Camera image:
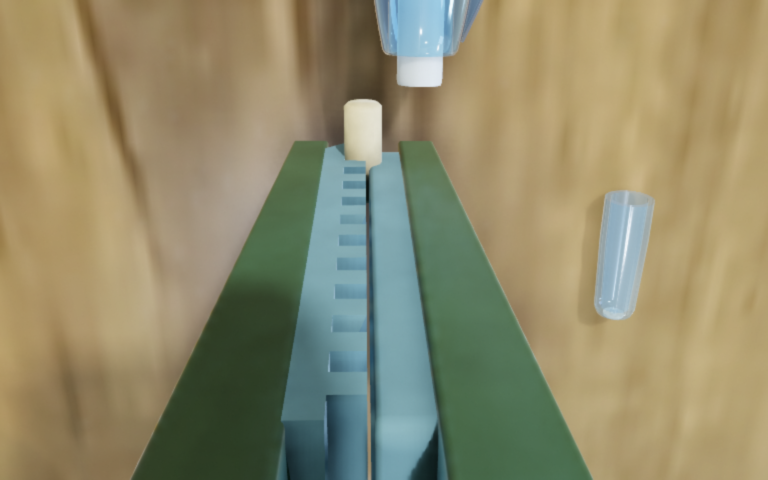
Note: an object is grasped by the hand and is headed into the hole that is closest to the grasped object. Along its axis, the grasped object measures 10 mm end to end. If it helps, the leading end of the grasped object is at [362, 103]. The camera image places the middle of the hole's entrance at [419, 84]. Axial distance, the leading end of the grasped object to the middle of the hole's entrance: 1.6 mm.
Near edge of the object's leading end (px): [362, 107]
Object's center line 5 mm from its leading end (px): [363, 154]
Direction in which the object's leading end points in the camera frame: [0.00, -0.91, -0.41]
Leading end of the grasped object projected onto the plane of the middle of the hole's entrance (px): [362, 86]
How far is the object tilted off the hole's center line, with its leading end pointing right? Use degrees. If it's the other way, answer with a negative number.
0.0
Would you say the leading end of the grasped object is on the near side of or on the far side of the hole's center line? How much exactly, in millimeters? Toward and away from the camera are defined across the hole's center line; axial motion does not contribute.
2 mm to the near side
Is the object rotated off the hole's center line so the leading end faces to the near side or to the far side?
Near side
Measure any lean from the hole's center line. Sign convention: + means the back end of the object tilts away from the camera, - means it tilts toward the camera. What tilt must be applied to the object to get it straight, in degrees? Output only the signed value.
-6.1
